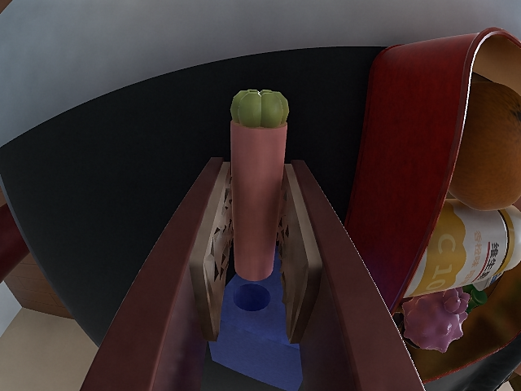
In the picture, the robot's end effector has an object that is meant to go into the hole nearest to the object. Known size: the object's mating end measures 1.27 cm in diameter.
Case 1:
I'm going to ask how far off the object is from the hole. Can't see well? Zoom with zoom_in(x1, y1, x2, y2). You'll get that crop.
zoom_in(130, 141, 380, 391)
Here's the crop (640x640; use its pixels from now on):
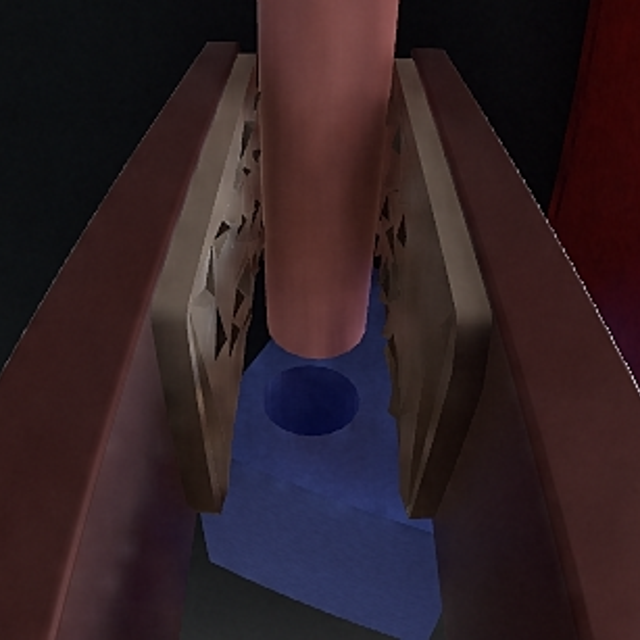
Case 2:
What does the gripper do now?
Tilt the object's tail end 6° farther from the camera, pivoting on its leading end. Shift the object 1 mm farther from the camera. Then slide it straight in.
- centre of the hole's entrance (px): (310, 399)
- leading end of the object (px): (316, 329)
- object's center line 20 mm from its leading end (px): (320, 205)
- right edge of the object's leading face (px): (365, 331)
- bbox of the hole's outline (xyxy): [261, 365, 359, 436]
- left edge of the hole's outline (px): (261, 396)
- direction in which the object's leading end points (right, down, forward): [-0.04, 0.86, 0.50]
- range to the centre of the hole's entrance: 9.4 cm
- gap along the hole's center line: 14 mm
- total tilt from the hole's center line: 6°
